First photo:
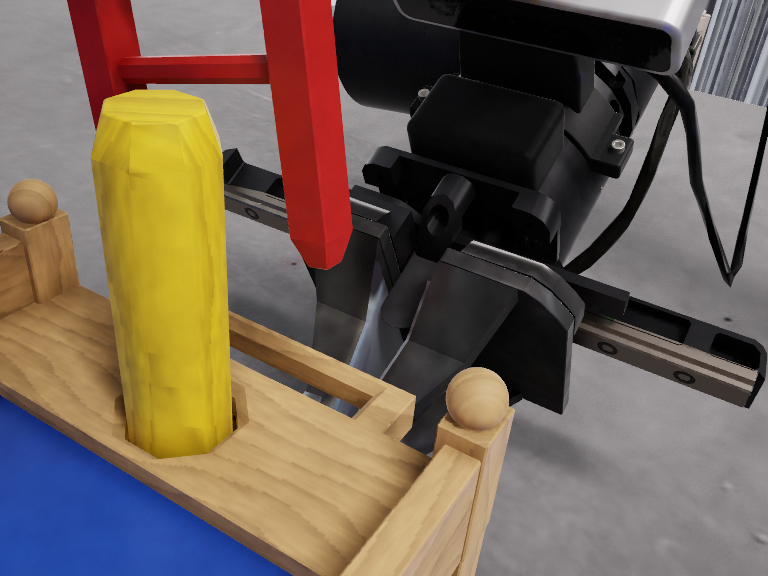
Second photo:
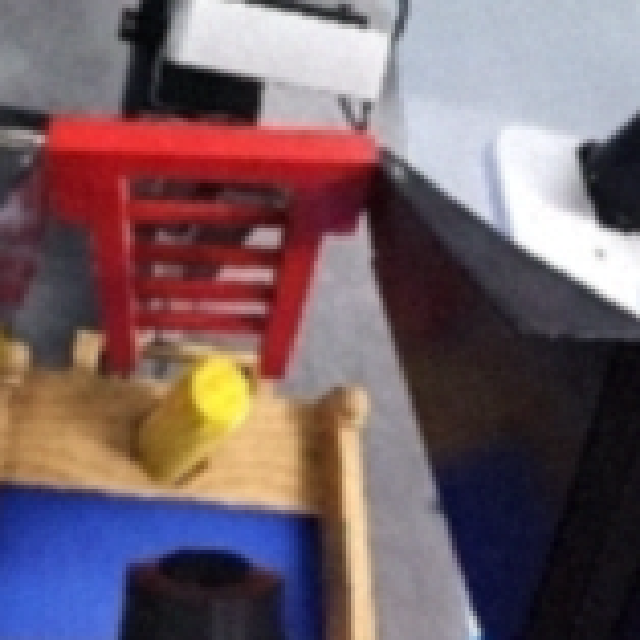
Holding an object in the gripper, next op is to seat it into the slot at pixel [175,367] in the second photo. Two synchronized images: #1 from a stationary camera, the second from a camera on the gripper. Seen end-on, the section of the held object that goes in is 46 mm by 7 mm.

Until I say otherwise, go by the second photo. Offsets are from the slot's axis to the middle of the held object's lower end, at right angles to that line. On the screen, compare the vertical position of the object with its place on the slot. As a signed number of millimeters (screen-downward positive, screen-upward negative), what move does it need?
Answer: -8.3 mm

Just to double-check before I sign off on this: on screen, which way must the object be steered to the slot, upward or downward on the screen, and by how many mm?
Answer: Upward, 8.3 mm

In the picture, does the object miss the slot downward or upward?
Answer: It misses downward in the picture.

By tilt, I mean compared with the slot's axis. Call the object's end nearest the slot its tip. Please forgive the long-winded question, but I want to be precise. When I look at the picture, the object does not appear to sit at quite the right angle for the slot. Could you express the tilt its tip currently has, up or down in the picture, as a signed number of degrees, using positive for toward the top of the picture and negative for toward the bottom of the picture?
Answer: -4°

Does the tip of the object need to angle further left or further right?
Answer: Further left
